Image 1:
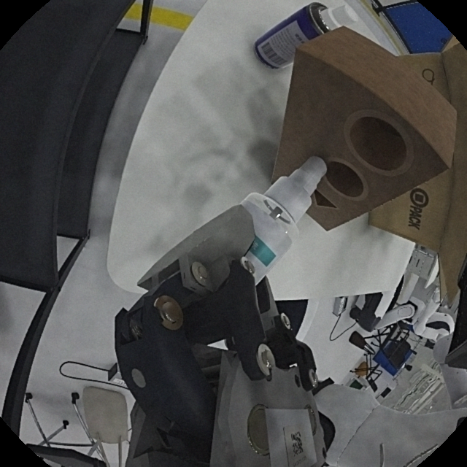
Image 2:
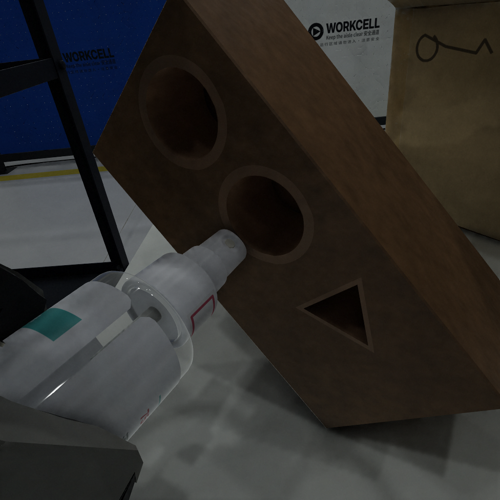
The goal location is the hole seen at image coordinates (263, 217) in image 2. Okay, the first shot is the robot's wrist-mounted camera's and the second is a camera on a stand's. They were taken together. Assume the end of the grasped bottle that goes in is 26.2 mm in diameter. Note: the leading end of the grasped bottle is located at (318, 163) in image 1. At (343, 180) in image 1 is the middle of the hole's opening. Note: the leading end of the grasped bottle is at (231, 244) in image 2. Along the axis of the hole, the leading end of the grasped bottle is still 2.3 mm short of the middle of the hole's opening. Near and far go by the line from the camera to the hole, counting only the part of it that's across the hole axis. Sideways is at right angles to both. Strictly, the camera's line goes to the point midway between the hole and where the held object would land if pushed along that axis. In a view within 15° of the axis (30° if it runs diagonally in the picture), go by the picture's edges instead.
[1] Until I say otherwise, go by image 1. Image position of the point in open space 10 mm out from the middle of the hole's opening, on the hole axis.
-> (336, 190)
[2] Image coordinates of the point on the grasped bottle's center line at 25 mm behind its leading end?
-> (297, 188)
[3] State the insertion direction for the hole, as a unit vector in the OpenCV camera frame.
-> [0.67, -0.74, 0.05]
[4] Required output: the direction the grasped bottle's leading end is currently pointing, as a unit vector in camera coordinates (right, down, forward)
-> [0.68, -0.74, 0.05]
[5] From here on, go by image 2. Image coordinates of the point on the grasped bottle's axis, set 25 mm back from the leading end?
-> (191, 280)
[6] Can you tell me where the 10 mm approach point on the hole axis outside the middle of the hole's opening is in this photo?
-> (248, 230)
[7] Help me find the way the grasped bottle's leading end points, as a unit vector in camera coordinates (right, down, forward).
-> [0.52, -0.50, 0.69]
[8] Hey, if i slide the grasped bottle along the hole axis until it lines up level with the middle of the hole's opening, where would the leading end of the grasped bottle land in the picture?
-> (234, 241)
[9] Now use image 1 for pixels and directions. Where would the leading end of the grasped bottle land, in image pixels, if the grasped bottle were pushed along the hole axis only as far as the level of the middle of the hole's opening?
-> (320, 161)
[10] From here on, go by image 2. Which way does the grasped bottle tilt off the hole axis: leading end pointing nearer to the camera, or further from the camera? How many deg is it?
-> 0.8° nearer
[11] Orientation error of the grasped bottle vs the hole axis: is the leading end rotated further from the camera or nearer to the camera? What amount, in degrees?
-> 0.8° nearer
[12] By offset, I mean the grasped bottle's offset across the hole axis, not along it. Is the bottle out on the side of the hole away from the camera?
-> Yes
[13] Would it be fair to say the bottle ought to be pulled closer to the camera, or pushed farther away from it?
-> pulled
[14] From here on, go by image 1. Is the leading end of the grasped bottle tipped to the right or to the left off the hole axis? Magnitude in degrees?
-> 0.8° right
